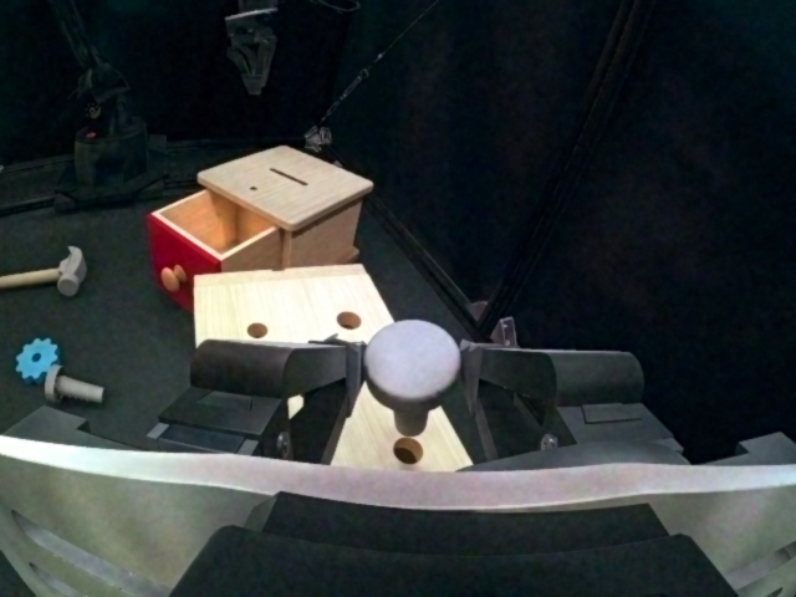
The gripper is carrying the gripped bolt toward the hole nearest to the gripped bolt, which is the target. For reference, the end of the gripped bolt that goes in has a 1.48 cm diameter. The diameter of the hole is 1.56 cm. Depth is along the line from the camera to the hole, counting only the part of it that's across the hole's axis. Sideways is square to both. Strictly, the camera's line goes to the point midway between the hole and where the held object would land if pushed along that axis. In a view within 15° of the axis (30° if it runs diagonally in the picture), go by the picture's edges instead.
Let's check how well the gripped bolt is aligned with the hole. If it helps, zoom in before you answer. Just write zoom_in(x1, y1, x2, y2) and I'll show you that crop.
zoom_in(290, 340, 480, 530)
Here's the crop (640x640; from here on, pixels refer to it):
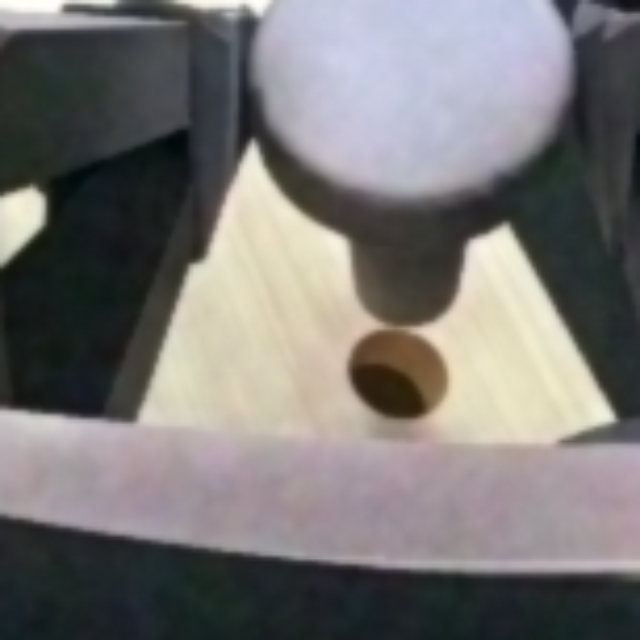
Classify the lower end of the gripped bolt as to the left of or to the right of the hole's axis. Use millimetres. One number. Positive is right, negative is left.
-5.6
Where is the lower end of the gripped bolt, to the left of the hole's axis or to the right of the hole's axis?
Left
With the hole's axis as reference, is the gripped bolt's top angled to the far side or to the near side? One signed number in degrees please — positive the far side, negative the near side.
-14
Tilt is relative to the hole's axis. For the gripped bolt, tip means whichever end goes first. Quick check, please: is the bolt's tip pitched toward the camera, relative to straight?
No
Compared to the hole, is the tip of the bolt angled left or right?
Right.
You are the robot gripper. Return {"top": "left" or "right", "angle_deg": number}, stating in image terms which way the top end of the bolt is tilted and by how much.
{"top": "left", "angle_deg": 10}
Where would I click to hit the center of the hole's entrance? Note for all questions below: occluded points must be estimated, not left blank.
[398, 373]
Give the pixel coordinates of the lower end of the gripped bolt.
[406, 280]
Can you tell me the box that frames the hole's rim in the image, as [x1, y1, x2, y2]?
[348, 328, 448, 419]
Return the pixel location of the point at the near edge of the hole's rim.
[376, 412]
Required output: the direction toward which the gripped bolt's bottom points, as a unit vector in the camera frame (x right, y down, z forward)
[0.02, 0.68, 0.74]
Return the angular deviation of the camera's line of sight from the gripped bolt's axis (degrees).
24 deg
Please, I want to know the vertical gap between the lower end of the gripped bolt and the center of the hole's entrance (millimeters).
24.1 mm
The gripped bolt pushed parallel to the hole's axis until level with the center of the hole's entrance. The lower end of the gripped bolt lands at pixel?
[363, 360]
